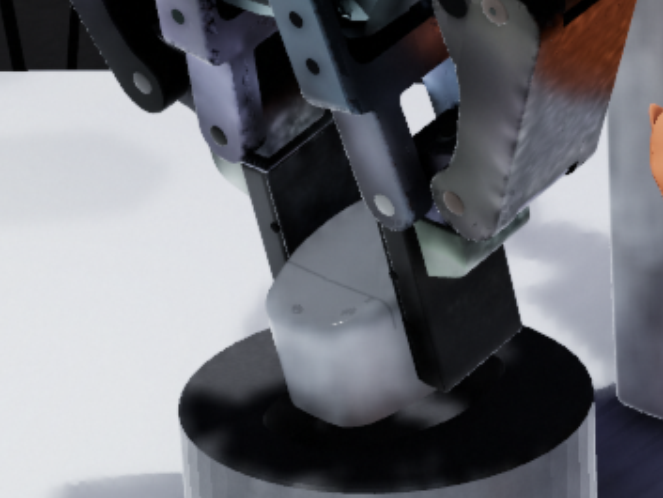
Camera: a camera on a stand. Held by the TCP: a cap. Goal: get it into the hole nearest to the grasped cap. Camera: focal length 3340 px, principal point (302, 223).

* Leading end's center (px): (401, 344)
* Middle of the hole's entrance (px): (385, 392)
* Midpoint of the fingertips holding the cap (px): (402, 327)
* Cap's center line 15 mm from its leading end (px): (385, 280)
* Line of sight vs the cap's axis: 52°
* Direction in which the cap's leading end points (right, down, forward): [0.21, 0.78, 0.58]
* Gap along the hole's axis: 9.3 mm
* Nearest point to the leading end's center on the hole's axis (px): (382, 347)
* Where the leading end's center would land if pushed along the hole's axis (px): (403, 389)

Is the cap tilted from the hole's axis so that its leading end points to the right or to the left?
Right

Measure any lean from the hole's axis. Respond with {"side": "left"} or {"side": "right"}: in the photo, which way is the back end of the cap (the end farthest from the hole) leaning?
{"side": "left"}

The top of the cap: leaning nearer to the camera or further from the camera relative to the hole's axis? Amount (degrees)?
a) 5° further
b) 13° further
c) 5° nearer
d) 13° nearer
d

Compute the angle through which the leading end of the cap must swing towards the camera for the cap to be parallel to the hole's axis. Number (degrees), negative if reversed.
13

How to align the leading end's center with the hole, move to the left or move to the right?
Left
